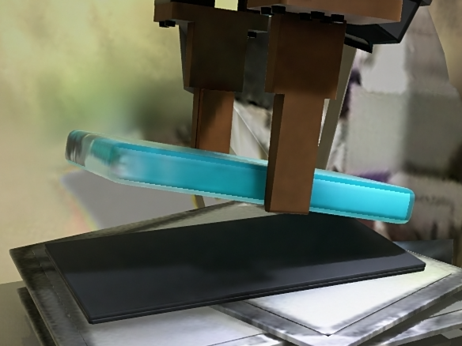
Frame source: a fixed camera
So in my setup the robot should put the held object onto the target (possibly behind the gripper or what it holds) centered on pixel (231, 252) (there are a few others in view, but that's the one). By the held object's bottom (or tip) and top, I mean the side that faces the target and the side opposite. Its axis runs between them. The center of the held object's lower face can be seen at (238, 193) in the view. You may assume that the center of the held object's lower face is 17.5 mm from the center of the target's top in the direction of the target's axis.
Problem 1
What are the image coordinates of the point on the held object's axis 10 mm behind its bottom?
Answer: (243, 165)
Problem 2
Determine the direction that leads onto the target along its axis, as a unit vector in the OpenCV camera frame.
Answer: [-0.01, 0.92, 0.39]
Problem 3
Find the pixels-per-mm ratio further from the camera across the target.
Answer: 1.0
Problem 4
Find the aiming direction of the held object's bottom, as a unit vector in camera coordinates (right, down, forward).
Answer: [-0.17, 0.97, 0.16]
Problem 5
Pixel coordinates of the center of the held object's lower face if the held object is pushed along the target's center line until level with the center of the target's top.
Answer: (238, 241)
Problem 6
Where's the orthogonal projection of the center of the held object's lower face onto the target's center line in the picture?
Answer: (231, 203)
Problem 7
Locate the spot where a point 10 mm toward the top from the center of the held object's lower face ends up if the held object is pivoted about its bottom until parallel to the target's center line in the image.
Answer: (238, 165)
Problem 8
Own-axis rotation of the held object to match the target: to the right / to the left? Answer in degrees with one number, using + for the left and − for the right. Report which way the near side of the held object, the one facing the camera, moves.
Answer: -1
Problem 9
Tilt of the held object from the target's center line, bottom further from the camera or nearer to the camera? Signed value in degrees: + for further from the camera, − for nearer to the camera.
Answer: -13
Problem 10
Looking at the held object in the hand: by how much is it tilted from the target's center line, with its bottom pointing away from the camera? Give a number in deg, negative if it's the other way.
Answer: -13
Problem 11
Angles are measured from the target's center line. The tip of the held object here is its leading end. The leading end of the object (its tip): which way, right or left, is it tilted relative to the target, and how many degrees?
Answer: Left, 10°
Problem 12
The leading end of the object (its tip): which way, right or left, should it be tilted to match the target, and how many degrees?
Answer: Right, 10°
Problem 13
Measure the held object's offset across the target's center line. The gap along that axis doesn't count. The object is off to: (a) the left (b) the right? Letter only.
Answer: b
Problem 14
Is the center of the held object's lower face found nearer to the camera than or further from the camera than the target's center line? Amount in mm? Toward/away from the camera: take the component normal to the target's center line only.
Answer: further, 11.2 mm
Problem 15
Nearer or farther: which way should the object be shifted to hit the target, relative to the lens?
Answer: Nearer
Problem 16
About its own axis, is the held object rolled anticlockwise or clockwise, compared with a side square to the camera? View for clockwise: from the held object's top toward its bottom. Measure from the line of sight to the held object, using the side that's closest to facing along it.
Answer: anticlockwise
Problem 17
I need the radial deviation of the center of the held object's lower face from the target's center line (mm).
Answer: 11.5 mm
